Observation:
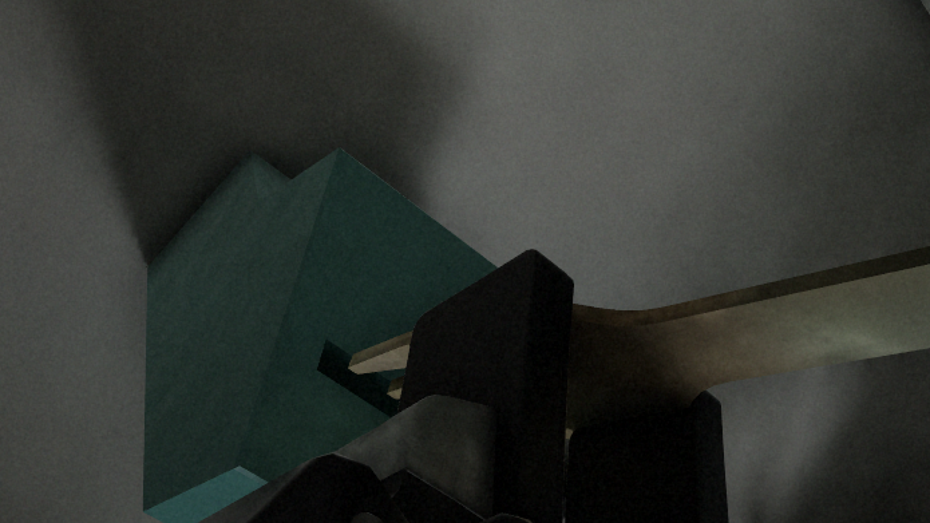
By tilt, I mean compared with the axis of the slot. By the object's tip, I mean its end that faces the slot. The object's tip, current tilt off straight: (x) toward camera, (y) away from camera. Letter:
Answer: y

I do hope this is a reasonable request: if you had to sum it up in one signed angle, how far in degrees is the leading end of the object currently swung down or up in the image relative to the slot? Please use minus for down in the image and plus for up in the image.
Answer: +8.7°

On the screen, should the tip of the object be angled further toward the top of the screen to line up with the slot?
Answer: No

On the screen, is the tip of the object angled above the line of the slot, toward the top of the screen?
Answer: Yes

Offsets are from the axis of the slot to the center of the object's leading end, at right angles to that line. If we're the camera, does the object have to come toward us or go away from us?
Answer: away from us

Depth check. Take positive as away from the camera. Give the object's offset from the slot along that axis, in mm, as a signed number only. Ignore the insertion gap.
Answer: -3

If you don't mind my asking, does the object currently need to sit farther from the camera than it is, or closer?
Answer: farther
